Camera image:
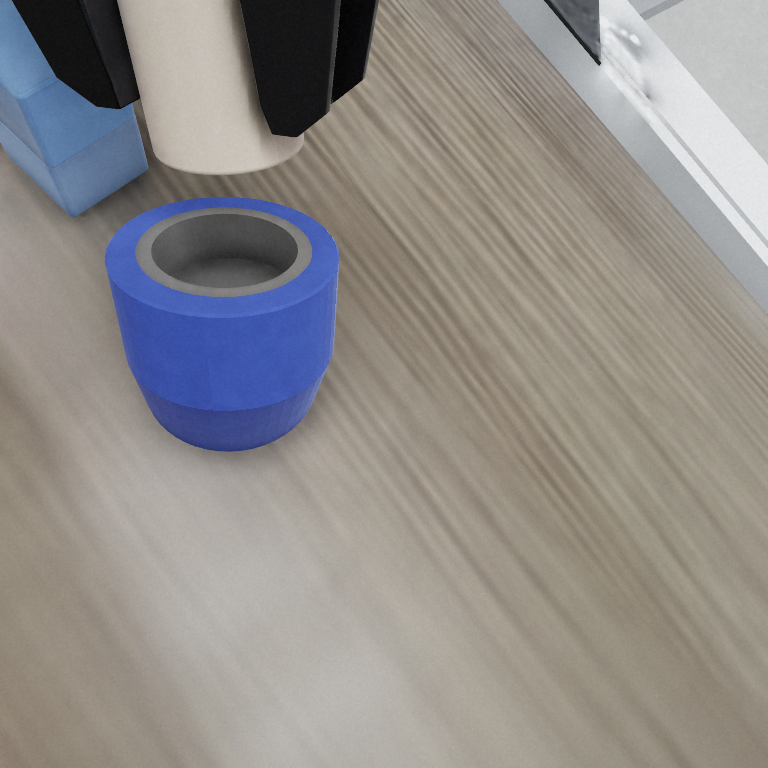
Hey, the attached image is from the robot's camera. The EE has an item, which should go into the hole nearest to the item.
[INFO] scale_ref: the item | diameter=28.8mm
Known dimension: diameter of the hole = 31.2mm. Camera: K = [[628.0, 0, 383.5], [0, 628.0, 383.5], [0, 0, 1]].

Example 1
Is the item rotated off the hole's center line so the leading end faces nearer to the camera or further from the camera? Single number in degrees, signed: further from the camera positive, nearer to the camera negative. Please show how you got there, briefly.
If it were straight, the item would be seen about 68° from end-on
It's seen about 69° from end-on
Its back end leans 69 - 68 = 1° further from the camera, so its leading end points nearer to the camera
Answer: -1

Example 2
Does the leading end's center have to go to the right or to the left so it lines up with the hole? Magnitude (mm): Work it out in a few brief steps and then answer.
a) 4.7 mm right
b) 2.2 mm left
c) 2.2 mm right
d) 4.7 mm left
Leading end at [230, 145], hole at [226, 247]
Gap along the axis ≈ 22.8 mm
Pushed straight in, it lands at [236, 248]
Its miss has a component of 10.5 px to the right
Scale that way ≈ 4.67 px/mm
Offset = 10.5 / 4.67 = 2.2 mm
Answer: b

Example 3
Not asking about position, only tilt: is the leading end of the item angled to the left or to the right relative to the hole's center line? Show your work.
Leading end at [230, 145]
20 mm back along its center line: [212, 31]
If it were straight, that would be at [223, 32]
The difference has a component of 10.9 px to the left
At about 5.92 px/mm, that's 10.9 / 5.92 = 1.8 mm
Its back end leans asin(1.8 / 20) = 5° that way, so its leading end points to the right
Answer: right

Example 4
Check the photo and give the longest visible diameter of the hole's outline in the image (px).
147

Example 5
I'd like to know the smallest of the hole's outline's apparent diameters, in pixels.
74

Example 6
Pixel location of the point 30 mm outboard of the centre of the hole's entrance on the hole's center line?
[215, 106]

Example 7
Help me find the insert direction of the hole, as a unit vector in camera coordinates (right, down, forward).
[-0.10, 0.74, 0.67]

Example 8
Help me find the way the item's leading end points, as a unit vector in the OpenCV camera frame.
[-0.01, 0.74, 0.67]

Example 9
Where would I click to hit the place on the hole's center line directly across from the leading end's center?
[218, 145]

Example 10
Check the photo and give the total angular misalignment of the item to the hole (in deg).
5
